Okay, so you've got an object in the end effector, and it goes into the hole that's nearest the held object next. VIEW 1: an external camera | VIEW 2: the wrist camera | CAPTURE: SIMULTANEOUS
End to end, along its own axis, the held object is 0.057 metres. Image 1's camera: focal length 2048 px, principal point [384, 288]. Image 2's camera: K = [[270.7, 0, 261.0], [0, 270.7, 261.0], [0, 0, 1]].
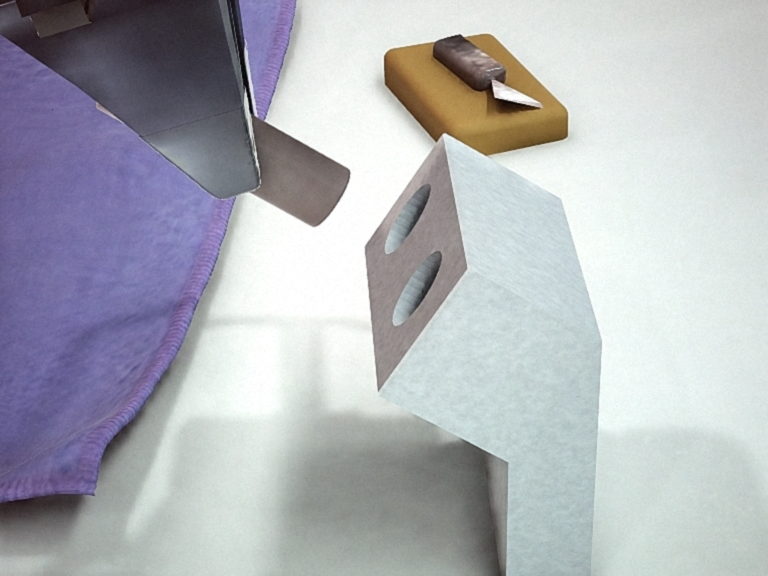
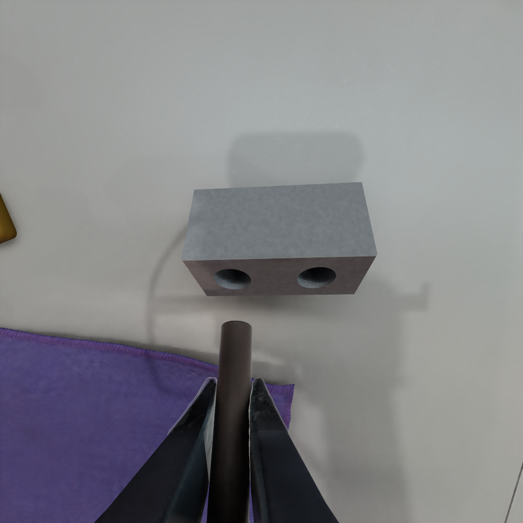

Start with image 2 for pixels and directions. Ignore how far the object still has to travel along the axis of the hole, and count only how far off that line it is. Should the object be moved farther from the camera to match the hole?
No
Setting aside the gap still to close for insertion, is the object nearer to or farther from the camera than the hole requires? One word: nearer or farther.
farther
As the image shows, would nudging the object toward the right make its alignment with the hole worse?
Yes
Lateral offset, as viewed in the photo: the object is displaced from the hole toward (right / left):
Right
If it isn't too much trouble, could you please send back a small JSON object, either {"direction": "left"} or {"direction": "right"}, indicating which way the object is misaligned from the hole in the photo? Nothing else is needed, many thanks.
{"direction": "right"}
